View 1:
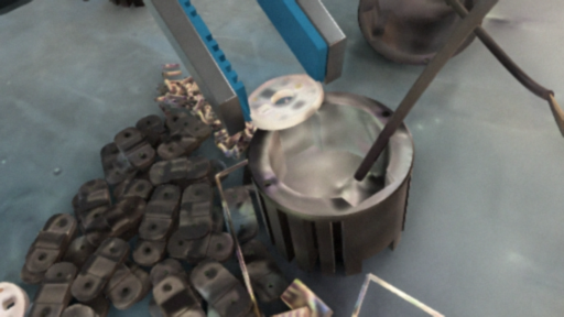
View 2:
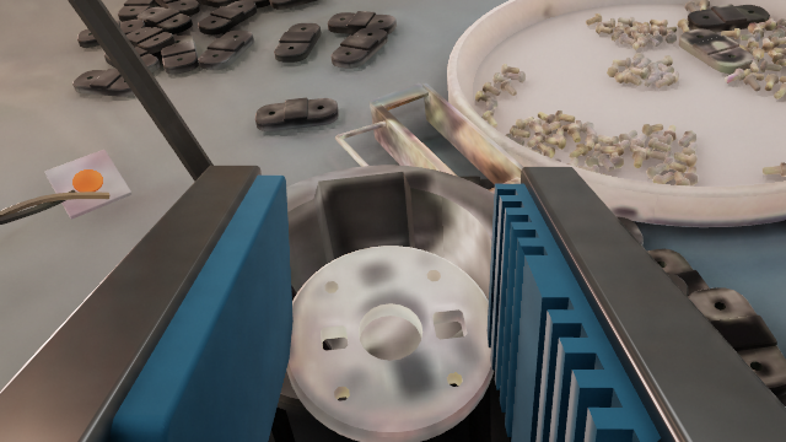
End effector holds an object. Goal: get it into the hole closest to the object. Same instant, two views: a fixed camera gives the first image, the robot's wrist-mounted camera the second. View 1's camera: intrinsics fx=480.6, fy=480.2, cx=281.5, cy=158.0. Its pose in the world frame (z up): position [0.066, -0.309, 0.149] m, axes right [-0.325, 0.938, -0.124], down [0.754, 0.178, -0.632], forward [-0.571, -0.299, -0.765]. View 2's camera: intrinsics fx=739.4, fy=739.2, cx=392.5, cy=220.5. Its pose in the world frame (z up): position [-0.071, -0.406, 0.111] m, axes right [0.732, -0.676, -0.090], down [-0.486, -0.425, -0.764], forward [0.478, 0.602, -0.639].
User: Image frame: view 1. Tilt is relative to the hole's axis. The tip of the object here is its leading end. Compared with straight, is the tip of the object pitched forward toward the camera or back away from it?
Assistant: The tip is pitched forward toward the camera.

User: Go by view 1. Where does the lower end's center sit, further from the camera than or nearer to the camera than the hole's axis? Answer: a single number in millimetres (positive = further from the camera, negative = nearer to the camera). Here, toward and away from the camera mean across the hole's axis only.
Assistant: 16.2

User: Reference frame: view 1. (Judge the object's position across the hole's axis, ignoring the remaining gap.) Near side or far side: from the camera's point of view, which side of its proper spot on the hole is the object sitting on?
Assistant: Far side

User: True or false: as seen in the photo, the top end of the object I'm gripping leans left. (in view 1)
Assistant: True

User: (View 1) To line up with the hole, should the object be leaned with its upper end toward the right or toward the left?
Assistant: Its upper end should be leaned toward the right.
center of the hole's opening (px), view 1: [329, 147]
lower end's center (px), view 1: [284, 103]
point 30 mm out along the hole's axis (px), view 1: [323, 71]
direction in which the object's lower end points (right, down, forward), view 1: [0.30, 0.71, 0.64]
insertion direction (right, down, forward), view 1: [0.12, 0.63, 0.76]
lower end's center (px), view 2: [390, 342]
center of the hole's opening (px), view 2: [366, 264]
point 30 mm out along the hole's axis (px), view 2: [338, 84]
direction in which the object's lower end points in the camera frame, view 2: [0.00, 0.62, 0.79]
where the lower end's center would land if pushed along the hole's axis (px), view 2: [394, 369]
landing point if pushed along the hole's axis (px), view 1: [286, 114]
